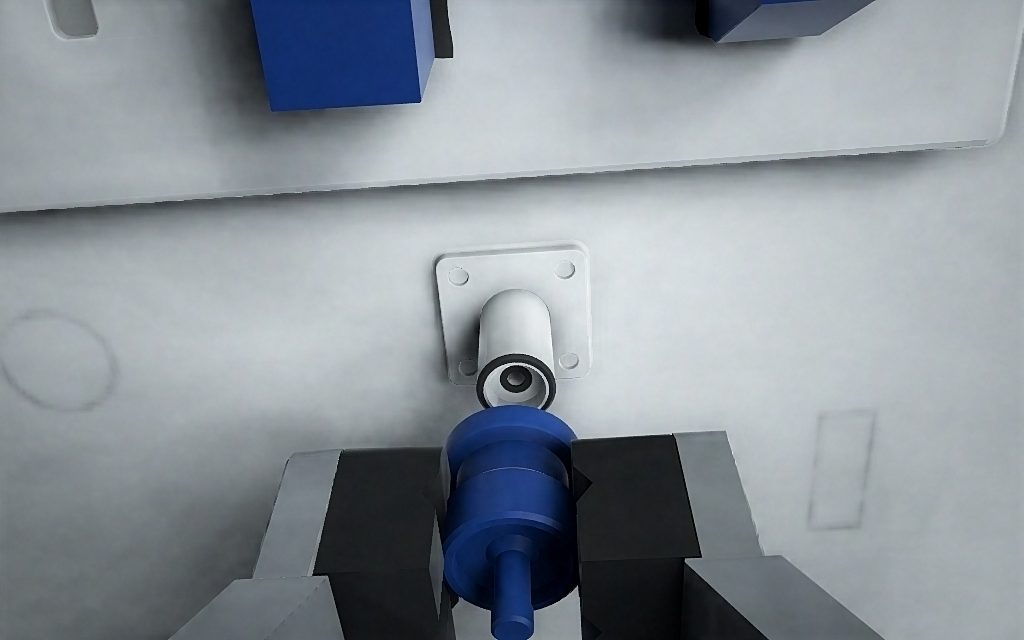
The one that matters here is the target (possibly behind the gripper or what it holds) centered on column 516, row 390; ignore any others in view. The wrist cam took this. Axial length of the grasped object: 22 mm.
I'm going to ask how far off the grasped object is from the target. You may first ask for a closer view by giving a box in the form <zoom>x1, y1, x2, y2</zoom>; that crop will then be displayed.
<zoom>330, 230, 740, 640</zoom>
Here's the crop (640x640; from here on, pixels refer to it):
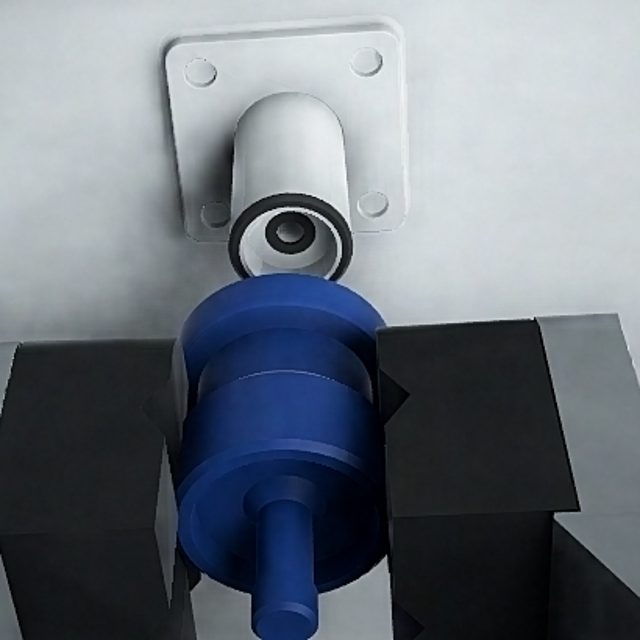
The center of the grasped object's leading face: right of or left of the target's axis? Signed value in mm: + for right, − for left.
-0.5
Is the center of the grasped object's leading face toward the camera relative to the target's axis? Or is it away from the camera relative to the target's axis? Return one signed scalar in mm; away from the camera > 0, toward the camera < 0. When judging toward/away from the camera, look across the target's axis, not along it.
+6.1
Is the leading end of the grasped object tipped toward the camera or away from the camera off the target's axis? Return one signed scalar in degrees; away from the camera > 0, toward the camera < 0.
-4.8
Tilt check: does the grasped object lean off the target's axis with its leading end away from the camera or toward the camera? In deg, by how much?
4.8 deg toward
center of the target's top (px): [290, 250]
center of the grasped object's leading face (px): [285, 353]
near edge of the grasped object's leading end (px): [283, 268]
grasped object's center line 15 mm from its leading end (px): [284, 526]
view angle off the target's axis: 32.9 deg
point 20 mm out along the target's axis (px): [294, 449]
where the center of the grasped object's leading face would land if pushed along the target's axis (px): [284, 325]
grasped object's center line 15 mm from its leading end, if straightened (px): [286, 511]
